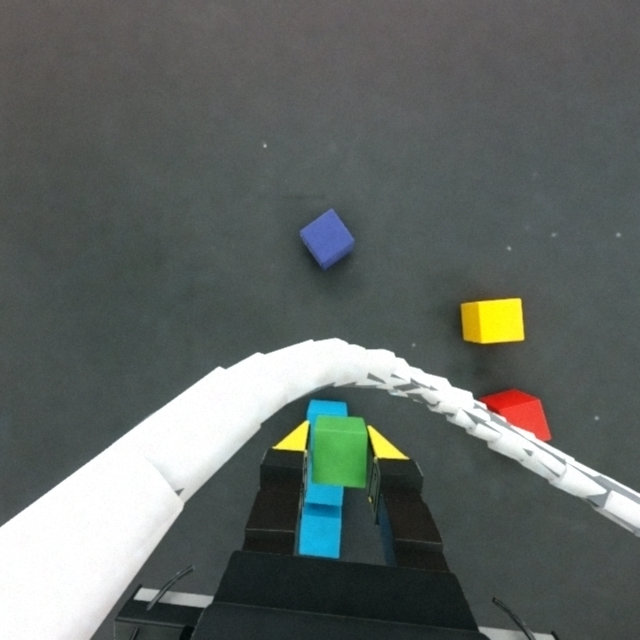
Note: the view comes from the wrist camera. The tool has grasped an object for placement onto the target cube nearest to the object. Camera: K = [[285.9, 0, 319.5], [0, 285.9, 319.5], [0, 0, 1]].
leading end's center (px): (338, 439)
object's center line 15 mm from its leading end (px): (339, 448)
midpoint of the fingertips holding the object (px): (339, 438)
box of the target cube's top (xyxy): [304, 410, 347, 454]
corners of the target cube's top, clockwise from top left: (307, 410), (347, 414), (345, 454), (304, 450)
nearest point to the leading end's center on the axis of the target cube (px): (324, 448)
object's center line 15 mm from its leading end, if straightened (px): (339, 449)

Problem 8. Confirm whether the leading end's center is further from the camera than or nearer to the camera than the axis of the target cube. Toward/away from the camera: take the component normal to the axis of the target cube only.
nearer

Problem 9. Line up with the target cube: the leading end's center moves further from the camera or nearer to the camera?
further

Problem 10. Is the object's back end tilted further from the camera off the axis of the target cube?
no

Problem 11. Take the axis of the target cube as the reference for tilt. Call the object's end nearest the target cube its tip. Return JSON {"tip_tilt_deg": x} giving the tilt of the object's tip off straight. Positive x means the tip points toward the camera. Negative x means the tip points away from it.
{"tip_tilt_deg": -4}

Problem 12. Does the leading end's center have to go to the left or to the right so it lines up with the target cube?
left

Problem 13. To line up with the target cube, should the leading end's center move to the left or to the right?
left
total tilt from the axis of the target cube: 4°
